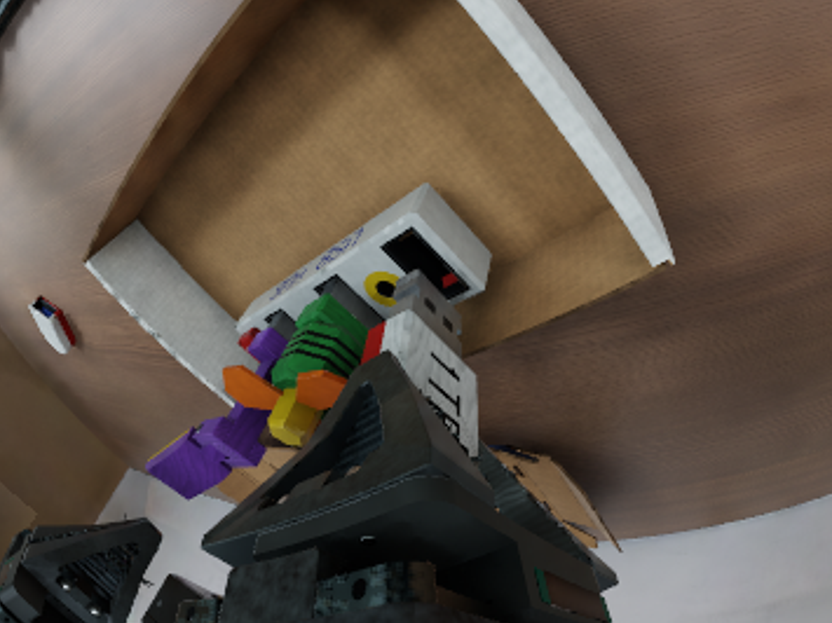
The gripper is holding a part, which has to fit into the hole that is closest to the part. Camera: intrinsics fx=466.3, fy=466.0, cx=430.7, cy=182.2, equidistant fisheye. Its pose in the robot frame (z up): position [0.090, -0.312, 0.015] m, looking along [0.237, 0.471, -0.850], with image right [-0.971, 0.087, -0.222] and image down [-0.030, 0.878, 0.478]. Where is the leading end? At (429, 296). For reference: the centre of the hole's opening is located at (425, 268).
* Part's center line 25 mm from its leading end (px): (426, 332)
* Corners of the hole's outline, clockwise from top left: (384, 247), (412, 230), (466, 287), (438, 301)
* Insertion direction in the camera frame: [0.22, -0.48, 0.85]
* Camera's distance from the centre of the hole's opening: 22.1 cm
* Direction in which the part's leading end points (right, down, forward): [0.05, -0.40, 0.92]
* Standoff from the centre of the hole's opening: 9.9 mm
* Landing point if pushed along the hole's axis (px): (434, 283)
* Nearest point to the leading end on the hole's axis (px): (420, 281)
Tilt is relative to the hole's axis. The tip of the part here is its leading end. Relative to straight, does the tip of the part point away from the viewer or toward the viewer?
away
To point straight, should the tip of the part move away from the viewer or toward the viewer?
toward
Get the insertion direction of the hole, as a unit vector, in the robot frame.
[0.00, 0.00, -1.00]
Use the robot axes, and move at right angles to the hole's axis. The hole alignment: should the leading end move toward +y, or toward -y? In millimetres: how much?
9.1 mm -y
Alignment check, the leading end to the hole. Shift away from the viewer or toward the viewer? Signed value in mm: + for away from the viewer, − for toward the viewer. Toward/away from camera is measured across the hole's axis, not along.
-7.5
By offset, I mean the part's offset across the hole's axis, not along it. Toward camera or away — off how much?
7.5 mm away from the camera.
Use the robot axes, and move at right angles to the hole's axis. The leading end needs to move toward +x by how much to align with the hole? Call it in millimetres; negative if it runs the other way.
3.2
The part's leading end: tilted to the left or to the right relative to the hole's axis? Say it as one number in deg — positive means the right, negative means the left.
-8
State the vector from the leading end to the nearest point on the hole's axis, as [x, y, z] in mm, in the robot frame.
[3.2, -9.1, 0.0]
